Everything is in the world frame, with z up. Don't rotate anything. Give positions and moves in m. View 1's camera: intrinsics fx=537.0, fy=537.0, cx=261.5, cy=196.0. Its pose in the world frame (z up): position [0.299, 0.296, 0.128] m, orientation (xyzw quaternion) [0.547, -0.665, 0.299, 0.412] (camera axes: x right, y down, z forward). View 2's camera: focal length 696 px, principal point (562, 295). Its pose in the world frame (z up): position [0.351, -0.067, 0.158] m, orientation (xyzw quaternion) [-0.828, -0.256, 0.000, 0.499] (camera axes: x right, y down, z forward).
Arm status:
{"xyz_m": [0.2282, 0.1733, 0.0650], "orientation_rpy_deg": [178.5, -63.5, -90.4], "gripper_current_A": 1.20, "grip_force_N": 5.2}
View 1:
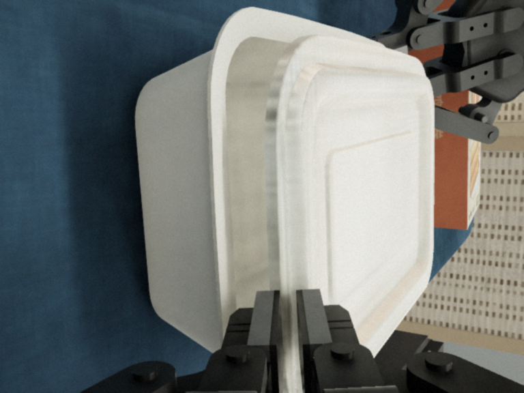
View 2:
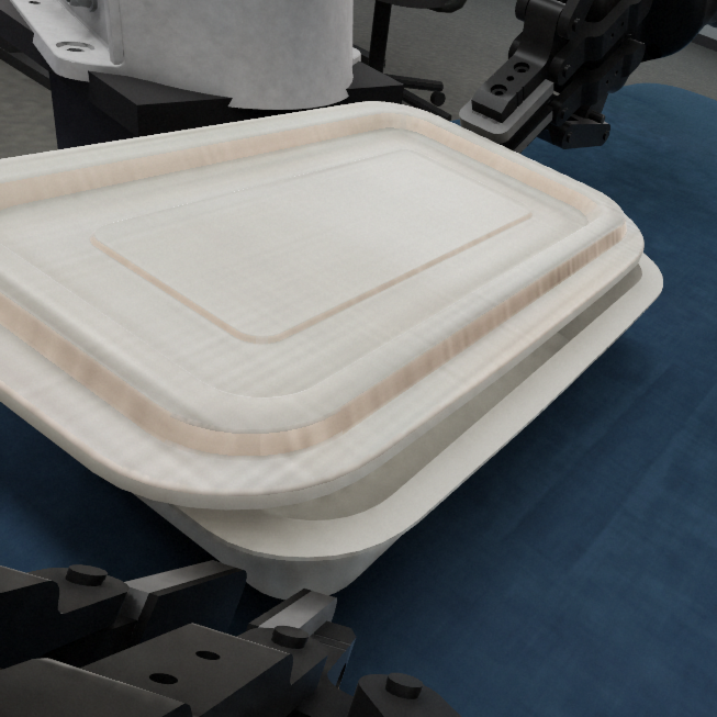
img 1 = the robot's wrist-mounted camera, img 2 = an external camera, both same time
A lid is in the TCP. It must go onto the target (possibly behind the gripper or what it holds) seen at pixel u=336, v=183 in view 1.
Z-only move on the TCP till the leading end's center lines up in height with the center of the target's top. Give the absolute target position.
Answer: [0.2282, 0.1733, 0.0523]
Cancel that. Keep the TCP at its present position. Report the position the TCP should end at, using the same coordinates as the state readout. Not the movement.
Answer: [0.2282, 0.1733, 0.0650]
